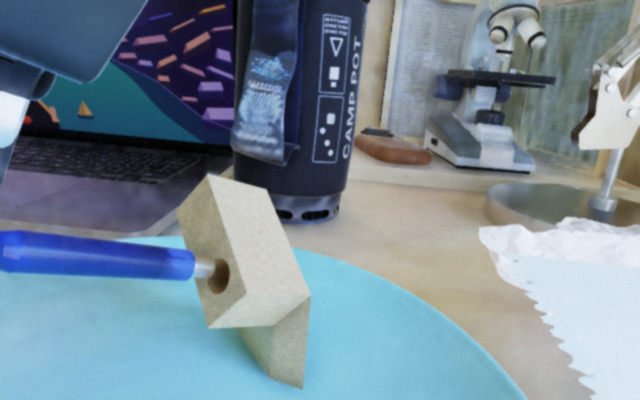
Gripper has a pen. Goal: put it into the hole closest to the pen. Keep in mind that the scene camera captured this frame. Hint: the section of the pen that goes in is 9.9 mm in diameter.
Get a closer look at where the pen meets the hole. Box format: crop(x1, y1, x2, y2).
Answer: crop(70, 210, 230, 370)
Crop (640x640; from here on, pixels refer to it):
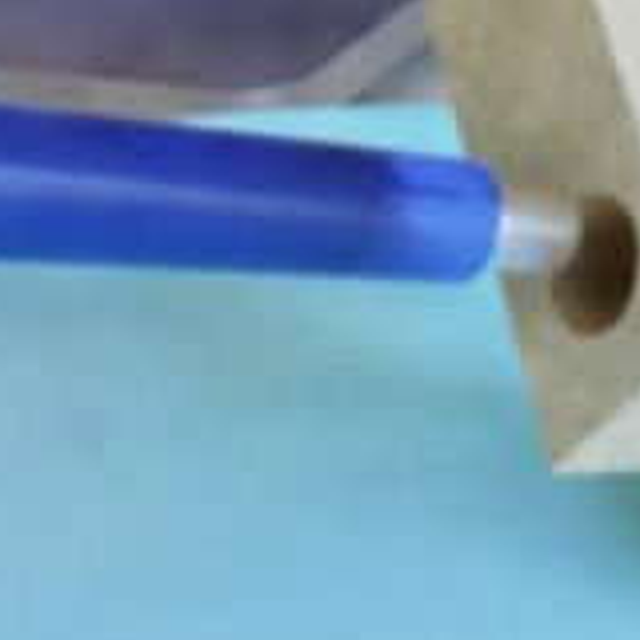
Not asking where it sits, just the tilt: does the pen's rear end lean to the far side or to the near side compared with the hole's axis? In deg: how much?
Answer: far side, 0.3 degrees
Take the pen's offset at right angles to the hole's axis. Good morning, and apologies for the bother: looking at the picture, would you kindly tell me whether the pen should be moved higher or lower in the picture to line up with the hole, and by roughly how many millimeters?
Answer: Lower, by 2.5 mm
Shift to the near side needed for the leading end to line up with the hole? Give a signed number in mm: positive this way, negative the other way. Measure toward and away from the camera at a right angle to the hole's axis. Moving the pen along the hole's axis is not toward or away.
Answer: 1.8
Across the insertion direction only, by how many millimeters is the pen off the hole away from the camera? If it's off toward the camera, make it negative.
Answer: +1.8 mm
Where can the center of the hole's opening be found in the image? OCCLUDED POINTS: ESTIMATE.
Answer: [592, 264]
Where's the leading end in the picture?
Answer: [562, 230]
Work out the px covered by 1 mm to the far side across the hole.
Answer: 7.6
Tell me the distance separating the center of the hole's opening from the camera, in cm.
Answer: 14.7 cm
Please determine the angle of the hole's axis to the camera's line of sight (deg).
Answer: 52.8 degrees
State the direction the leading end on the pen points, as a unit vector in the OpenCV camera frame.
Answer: [0.64, 0.18, 0.75]
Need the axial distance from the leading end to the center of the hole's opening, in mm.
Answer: 2.0 mm
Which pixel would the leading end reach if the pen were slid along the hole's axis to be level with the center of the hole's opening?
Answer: [582, 232]
